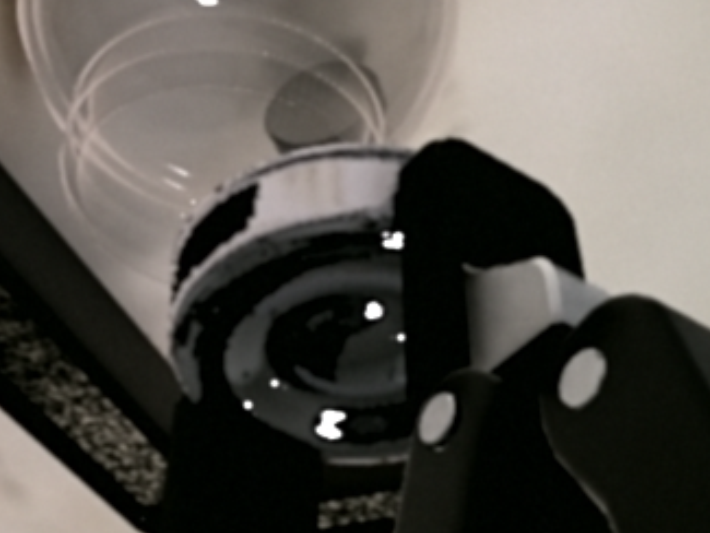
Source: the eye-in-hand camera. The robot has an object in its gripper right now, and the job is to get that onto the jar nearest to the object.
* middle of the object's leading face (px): (357, 281)
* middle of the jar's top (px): (221, 197)
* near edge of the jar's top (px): (221, 76)
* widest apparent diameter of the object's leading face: 374 px
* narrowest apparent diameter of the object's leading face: 253 px
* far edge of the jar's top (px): (222, 297)
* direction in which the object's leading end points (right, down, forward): [-0.01, -0.70, 0.72]
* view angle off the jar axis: 47 degrees
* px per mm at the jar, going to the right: 6.7
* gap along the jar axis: 0.015 m
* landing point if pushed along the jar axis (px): (358, 206)
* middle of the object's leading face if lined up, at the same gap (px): (213, 273)
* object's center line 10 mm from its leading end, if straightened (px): (357, 339)
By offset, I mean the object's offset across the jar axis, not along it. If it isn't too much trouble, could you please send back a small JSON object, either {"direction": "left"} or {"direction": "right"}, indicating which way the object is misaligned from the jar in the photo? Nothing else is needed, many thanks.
{"direction": "right"}
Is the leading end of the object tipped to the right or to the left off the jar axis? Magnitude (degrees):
1 degree left
